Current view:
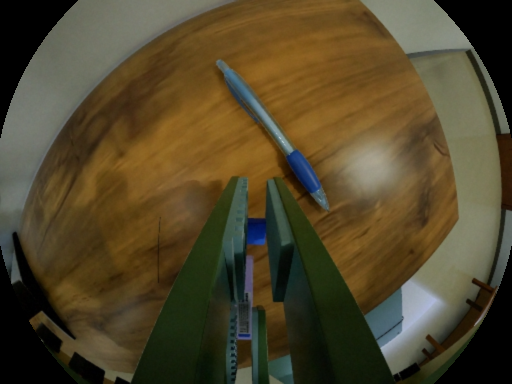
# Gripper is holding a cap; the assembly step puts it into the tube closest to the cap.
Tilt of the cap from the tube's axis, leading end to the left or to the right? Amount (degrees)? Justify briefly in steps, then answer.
Leading end at (255, 242)
10 mm back along its center line: (255, 225)
If it were straight, that would be at (255, 223)
The difference has a component of 0.2 px to the left
At about 2.14 px/mm, that's 0.2 / 2.14 = 0.1 mm
Its back end leans asin(0.1 / 10) = 1° that way, so its leading end points to the right
Final answer: right, 1°

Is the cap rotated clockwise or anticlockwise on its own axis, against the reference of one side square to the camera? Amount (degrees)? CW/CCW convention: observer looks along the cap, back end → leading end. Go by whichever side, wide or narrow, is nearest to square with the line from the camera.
clockwise, 1°

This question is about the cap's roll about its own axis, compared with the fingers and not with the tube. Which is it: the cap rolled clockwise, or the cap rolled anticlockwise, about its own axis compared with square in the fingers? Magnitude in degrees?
clockwise, 2°

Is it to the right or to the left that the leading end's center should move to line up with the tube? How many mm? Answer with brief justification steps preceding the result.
Leading end at (255, 242), tube at (243, 257)
Gap along the axis ≈ 10.4 mm
Pushed straight in, it lands at (255, 261)
Its miss has a component of 11.8 px to the right
Scale that way ≈ 1.93 px/mm
Offset = 11.8 / 1.93 = 6.1 mm
Final answer: left, 6.1 mm

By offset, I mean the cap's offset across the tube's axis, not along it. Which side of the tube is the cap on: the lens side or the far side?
the lens side

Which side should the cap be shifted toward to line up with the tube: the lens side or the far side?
the far side

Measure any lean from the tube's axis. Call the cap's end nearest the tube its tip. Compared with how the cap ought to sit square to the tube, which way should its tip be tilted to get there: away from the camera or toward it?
Toward it

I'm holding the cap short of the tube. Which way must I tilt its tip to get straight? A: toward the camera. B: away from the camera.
A

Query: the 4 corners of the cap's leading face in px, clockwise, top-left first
(246, 240), (264, 240), (265, 245), (245, 244)

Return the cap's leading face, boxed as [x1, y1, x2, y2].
[245, 240, 265, 245]

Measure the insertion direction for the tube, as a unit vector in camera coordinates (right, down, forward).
[-0.02, 0.99, 0.12]
